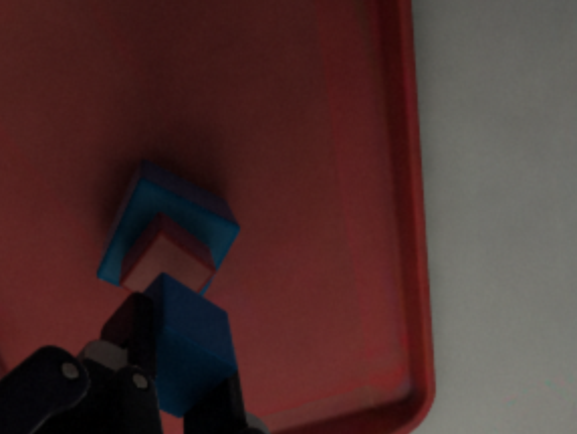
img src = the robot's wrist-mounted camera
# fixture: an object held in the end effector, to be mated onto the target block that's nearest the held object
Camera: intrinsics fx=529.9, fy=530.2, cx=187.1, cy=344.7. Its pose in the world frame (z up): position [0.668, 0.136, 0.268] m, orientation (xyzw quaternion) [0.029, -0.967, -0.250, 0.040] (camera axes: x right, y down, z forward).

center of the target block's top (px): (167, 278)
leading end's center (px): (169, 318)
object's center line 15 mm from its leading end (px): (171, 347)
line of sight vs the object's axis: 39 degrees
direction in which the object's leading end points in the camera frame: [-0.06, -0.67, 0.74]
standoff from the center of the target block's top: 35 mm
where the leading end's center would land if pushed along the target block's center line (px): (166, 279)
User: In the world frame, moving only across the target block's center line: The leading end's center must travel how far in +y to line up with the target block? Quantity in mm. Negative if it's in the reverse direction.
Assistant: -1
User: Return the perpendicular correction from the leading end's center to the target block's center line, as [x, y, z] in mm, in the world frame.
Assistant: [-0.3, -0.5, 0.0]
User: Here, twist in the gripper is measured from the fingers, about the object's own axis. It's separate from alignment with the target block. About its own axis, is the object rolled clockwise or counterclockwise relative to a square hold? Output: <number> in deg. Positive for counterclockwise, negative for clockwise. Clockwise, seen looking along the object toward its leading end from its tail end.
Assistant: -1
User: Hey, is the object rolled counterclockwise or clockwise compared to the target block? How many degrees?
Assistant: 0 degrees
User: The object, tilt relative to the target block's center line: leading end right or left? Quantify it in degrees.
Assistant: 1 degree right
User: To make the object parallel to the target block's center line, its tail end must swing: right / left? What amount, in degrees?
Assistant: 1 degree right
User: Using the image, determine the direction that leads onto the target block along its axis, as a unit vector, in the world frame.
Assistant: [0.00, 0.00, -1.00]
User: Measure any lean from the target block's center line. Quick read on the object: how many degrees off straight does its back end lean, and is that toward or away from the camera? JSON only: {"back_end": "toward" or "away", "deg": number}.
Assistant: {"back_end": "away", "deg": 13}
